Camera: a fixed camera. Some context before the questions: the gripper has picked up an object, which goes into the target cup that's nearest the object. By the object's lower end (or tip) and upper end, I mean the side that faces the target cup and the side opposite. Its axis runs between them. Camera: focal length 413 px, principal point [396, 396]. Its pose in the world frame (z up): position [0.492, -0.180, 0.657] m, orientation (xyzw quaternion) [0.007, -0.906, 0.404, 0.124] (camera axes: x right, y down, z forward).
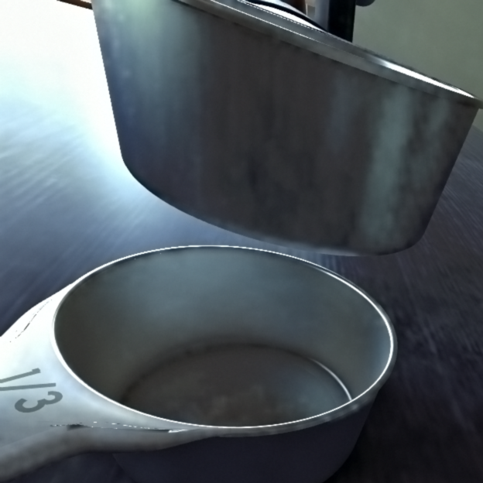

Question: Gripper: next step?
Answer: Tilt the object's upper end 4° left, pivoting on its lower end. Move the object 7.9 mm left and 9.4 mm closer to the camera. Then push it straight in.
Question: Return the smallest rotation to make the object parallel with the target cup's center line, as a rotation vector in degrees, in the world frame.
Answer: [-1, 4, 0]
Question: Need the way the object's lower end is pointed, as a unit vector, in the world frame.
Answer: [0.07, 0.02, -1.00]
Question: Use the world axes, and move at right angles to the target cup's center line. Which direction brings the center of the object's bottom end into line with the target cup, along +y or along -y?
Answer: +y
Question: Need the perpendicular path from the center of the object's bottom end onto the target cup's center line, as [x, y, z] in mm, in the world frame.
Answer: [6.7, 10.3, 0.0]
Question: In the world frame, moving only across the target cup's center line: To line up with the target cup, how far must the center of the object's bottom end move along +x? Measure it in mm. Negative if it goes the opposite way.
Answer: 6.7
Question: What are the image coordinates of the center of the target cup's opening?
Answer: [244, 315]
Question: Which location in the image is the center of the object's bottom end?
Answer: [289, 193]
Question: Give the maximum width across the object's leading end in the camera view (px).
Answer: 308
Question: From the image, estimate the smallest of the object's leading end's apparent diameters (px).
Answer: 92
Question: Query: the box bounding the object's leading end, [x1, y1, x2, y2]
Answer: [124, 141, 420, 261]
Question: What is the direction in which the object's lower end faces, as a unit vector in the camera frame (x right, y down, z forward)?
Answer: [-0.29, 0.73, 0.61]
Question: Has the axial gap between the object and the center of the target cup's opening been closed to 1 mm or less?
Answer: No
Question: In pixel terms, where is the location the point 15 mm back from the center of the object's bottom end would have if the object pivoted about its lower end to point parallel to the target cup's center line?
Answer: [295, 103]
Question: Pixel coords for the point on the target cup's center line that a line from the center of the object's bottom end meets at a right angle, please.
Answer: [243, 204]
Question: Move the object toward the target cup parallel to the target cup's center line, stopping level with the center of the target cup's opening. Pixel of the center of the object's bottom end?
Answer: [283, 296]
